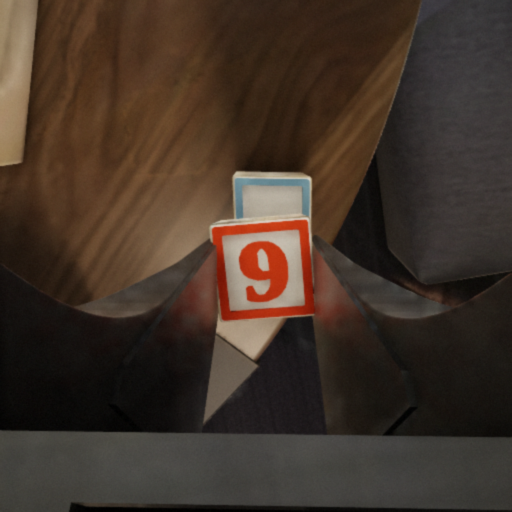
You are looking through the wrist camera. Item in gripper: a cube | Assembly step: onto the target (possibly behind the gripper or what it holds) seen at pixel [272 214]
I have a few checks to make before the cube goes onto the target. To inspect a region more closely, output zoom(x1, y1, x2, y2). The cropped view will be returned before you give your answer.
zoom(160, 150, 360, 350)
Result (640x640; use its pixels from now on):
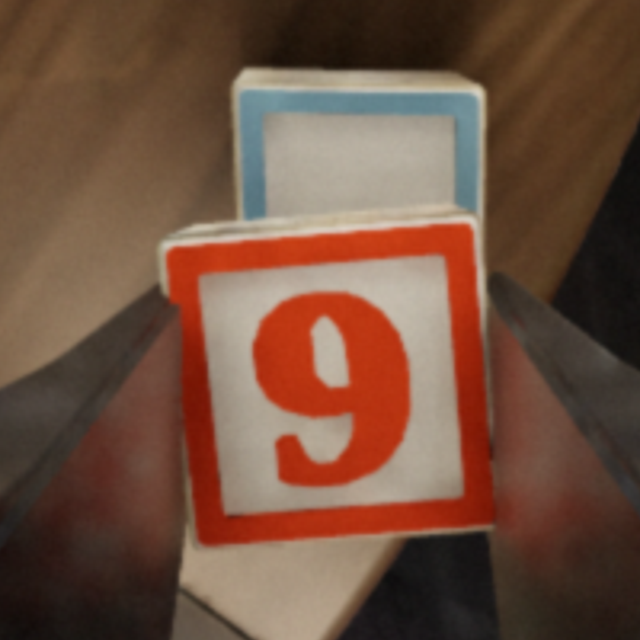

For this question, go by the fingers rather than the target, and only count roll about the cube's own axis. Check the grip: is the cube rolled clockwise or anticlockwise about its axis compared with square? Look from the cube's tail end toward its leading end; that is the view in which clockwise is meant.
anticlockwise

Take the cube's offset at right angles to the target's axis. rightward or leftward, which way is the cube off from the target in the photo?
leftward

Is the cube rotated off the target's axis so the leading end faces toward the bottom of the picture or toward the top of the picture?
down

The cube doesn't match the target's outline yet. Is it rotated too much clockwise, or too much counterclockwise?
It's rotated too much counterclockwise.

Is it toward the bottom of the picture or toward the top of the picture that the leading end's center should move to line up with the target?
up

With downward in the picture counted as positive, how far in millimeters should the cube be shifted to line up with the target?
-13.1 mm

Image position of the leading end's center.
(335, 347)

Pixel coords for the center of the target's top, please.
(360, 206)

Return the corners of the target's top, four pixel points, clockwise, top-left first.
(238, 89), (485, 89), (478, 319), (242, 318)

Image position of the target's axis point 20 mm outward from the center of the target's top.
(363, 242)

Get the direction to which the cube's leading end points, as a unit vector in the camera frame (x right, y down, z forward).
[0.03, -0.16, 0.99]

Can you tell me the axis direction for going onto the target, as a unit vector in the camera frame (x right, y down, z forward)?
[0.02, -0.28, 0.96]

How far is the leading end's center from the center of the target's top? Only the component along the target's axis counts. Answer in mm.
Can't tell exactly from nearly end-on: probably 9 to 27 mm. A side view would settle it.

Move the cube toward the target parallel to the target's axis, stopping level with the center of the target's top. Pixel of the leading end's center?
(335, 312)

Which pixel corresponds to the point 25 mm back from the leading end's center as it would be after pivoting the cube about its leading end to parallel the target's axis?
(334, 422)
